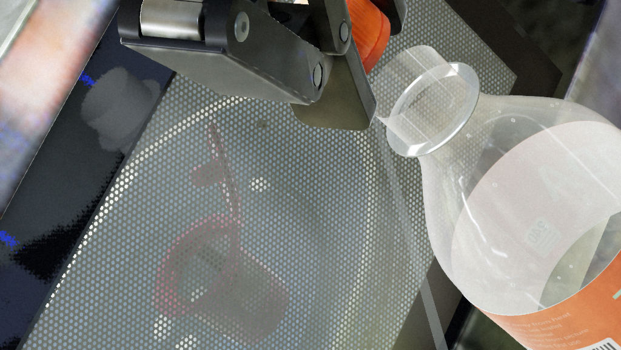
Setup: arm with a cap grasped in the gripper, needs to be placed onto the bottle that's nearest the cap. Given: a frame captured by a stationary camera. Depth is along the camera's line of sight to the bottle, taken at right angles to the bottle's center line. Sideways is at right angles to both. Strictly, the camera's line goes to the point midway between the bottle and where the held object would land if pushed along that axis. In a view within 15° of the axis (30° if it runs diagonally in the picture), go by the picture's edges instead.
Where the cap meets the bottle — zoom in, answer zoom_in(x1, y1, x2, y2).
zoom_in(290, 0, 580, 290)
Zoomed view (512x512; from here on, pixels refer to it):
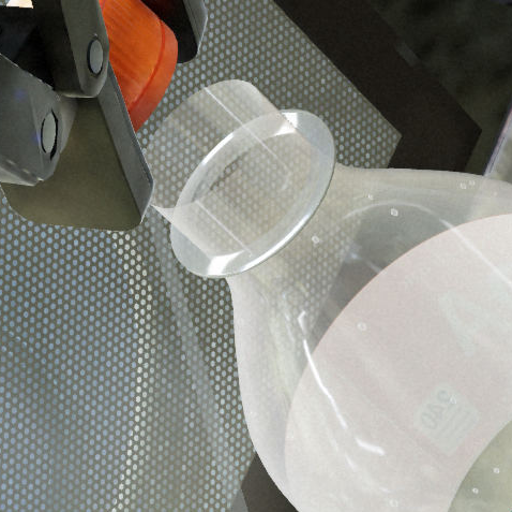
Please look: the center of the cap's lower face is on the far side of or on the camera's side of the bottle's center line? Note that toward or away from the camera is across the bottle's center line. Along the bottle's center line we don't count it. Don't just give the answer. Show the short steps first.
Leading end at (104, 97), bottle at (248, 189)
Gap along the axis ≈ 34.6 mm
Pushed straight on, it lands at (237, 222)
Its miss has a component of 14.7 px towards the camera
Scale that way ≈ 3.51 px/mm
Offset = 14.7 / 3.51 = 4.2 mm
Answer: Camera's side
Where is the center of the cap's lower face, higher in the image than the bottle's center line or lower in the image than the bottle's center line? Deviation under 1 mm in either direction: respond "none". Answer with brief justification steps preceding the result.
Leading end at (104, 97), bottle at (248, 189)
Gap along the axis ≈ 34.6 mm
Pushed straight on, it lands at (237, 222)
Its miss has a component of 31.5 px down in the image
Scale that way ≈ 6.14 px/mm
Offset = 31.5 / 6.14 = 5.1 mm
Answer: Lower
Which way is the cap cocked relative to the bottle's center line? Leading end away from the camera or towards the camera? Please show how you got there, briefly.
Leading end at (104, 97)
10 mm back along its center line: (61, 58)
If it were straight, that would be at (63, 59)
The difference has a component of 1.5 px away from the camera
At about 3.24 px/mm, that's 1.5 / 3.24 = 0.5 mm
Its back end leans asin(0.5 / 10) = 3° that way, so its leading end points towards the camera
Answer: Towards
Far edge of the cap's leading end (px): (73, 67)
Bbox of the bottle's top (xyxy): [169, 107, 330, 273]
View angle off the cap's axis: 62 degrees
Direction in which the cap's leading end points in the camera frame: [0.66, 0.55, 0.51]
